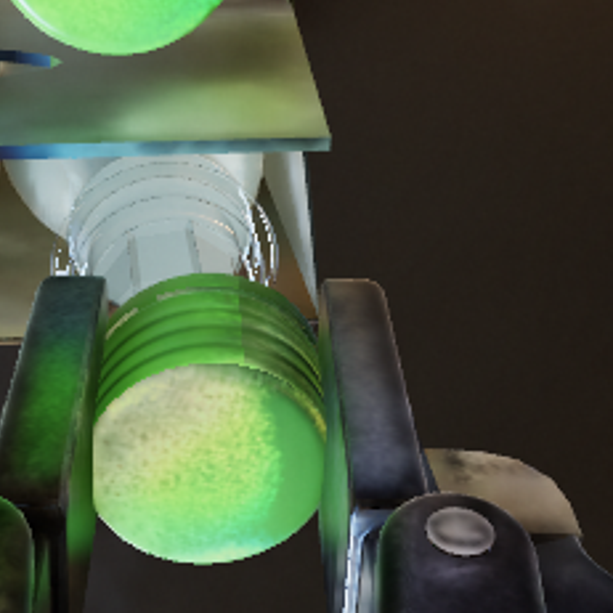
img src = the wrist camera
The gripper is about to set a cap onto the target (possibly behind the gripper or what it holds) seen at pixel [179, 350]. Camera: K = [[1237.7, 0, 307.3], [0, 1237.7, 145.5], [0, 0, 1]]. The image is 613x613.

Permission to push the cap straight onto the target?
No. Swing the cap's tail end 5° right, pivoting on its leading end. Shift the cap 3 mm left. Then guide it straight on.
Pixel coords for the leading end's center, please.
(206, 369)
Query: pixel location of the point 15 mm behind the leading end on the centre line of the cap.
(209, 455)
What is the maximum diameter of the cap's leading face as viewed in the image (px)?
230 px
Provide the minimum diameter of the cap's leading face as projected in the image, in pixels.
191 px
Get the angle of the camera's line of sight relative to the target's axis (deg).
32°
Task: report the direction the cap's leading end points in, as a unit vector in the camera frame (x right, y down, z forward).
[-0.09, -0.41, 0.91]
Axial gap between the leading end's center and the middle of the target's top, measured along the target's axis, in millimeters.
5 mm
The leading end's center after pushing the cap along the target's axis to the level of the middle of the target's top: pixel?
(202, 346)
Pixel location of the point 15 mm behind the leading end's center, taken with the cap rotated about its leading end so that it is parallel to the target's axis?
(222, 450)
